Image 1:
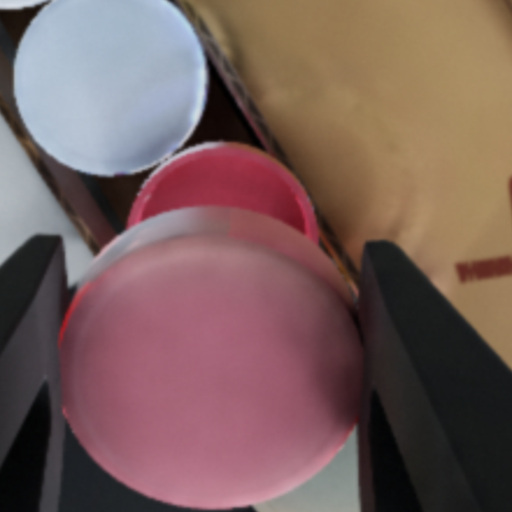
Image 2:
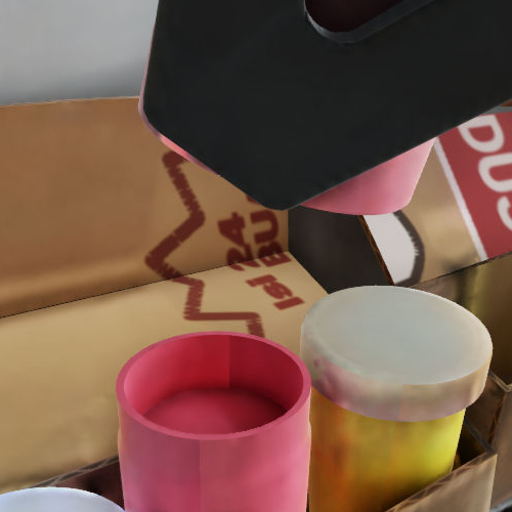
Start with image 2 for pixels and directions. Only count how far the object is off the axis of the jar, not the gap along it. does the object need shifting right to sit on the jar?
no
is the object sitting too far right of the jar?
yes
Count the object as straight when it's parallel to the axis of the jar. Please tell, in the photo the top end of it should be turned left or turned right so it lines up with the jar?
left
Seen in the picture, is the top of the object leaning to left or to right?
right
